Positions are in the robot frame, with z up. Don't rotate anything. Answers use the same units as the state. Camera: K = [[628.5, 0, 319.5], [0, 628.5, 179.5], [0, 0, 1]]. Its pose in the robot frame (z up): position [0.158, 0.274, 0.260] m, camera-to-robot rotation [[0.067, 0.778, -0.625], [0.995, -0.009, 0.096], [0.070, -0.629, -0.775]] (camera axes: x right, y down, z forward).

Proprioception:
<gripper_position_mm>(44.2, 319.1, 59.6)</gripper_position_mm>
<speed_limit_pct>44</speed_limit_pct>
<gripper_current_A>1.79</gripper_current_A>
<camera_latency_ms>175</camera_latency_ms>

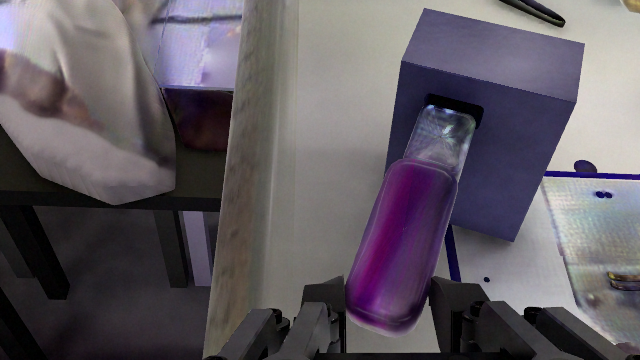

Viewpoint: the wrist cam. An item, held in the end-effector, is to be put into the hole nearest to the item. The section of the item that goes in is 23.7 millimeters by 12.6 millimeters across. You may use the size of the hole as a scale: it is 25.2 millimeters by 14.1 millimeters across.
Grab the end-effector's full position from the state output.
(44.2, 319.1, 59.6)

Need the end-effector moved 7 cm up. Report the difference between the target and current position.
(0.0, 0.0, 70.0)
